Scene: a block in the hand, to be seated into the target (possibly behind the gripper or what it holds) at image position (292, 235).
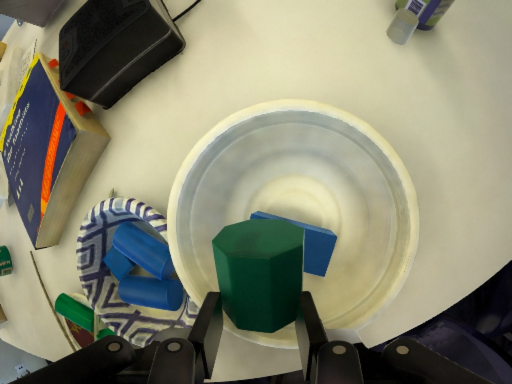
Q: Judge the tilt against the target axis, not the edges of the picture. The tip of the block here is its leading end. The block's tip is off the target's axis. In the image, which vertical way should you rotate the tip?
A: Down
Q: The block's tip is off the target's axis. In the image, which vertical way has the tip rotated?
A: Up
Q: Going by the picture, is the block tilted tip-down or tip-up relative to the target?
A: tip-up
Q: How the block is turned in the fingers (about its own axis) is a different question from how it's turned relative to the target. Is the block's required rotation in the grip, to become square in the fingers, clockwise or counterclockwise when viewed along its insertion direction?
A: Clockwise
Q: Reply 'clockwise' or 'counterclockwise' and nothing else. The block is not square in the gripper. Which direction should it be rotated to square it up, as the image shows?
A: clockwise
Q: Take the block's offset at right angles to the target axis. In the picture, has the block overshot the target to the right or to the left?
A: It has overshot to the left.
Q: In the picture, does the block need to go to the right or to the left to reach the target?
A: It needs to go to the right.
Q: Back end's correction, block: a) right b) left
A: a
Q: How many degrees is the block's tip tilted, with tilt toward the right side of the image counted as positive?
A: 3°
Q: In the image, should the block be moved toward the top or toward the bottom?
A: Top
